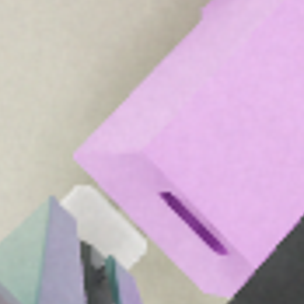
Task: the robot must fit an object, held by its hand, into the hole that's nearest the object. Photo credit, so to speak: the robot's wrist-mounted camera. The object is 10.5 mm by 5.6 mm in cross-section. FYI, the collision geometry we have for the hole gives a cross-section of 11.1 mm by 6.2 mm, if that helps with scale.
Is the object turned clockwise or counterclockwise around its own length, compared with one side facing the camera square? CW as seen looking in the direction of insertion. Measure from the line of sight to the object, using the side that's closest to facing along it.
clockwise

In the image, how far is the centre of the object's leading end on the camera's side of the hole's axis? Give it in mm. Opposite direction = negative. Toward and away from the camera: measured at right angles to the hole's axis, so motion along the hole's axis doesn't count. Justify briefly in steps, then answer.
Leading end at (115, 213), hole at (194, 223)
Gap along the axis ≈ 7.7 mm
Pushed straight in, it lands at (160, 166)
Its miss has a component of 18.8 px toward the camera
Scale that way ≈ 1.85 px/mm
Offset = 18.8 / 1.85 = 10.2 mm
Answer: 10.2

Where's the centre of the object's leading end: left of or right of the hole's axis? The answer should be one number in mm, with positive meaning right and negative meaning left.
-7.6

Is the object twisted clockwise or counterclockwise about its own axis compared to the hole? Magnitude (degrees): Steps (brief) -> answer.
Across its leading end, its midline runs from (84, 182) to (147, 245)
Matched to the hole, that would run from (84, 182) to (146, 244)
So it's rolled about 2° counterclockwise
Answer: counterclockwise, 2°

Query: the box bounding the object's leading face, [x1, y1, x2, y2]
[79, 181, 152, 246]

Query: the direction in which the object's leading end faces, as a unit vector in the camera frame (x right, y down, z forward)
[0.69, -0.72, 0.05]

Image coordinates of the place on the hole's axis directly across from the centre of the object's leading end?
(152, 268)
